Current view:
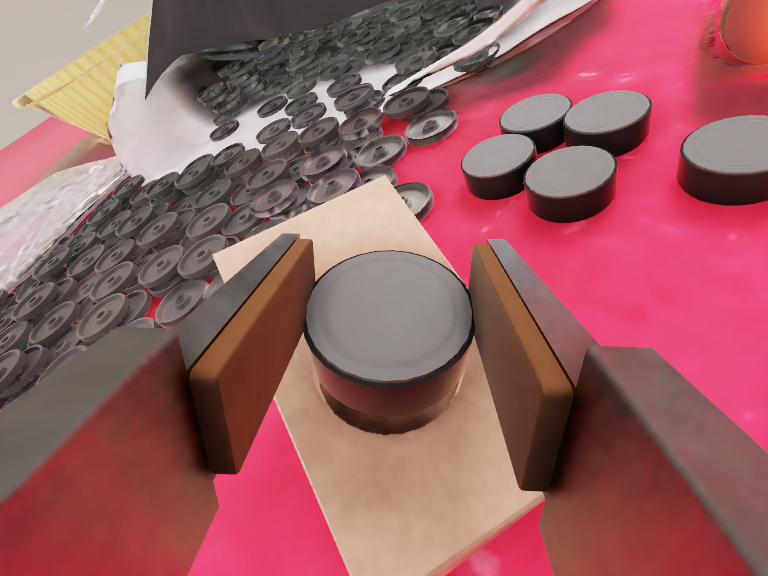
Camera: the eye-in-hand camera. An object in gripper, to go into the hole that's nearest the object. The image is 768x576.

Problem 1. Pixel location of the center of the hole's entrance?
[387, 352]

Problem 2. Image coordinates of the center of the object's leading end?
[389, 346]

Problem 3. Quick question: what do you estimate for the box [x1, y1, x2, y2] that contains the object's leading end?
[313, 289, 465, 419]

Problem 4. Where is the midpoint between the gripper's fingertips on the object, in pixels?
[391, 273]

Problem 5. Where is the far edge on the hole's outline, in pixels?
[382, 283]

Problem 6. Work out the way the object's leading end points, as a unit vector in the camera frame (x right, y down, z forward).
[0.01, 0.67, 0.74]

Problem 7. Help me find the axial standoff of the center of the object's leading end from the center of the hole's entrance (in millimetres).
6

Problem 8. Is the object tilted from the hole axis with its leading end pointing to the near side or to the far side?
Near side

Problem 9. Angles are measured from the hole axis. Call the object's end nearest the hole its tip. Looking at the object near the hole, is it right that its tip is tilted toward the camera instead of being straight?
Yes

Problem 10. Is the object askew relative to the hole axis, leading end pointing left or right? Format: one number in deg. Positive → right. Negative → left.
-2

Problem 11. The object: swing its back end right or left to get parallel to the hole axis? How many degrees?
2 degrees left

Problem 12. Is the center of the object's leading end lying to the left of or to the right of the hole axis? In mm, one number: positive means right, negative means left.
0
